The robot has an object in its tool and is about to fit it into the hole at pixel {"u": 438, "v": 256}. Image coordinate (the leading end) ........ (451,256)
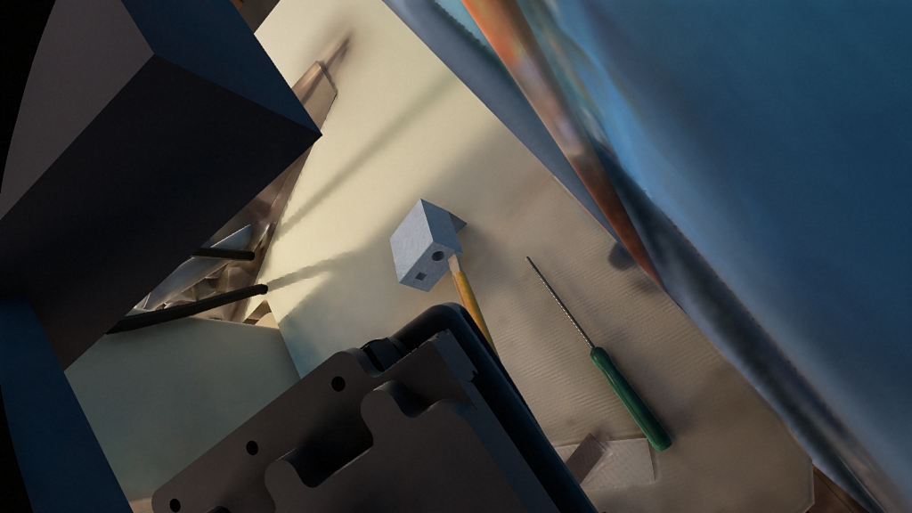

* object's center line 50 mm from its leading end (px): (481,325)
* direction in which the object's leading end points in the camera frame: [-0.29, -0.65, 0.70]
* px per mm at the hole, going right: 1.8
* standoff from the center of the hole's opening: 2.1 mm
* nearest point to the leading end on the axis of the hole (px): (439,258)
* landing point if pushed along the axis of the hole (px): (451,254)
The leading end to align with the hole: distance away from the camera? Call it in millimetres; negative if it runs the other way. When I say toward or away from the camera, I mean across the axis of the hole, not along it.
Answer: -1.7
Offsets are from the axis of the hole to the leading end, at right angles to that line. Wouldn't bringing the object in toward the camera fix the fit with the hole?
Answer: Yes
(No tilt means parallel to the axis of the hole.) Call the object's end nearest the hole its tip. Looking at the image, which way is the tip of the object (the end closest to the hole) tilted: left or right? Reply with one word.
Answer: left
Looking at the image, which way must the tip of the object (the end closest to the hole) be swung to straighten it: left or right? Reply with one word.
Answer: right
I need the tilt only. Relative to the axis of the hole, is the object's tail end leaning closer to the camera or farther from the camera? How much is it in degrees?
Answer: 0°
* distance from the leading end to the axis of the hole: 7.2 mm
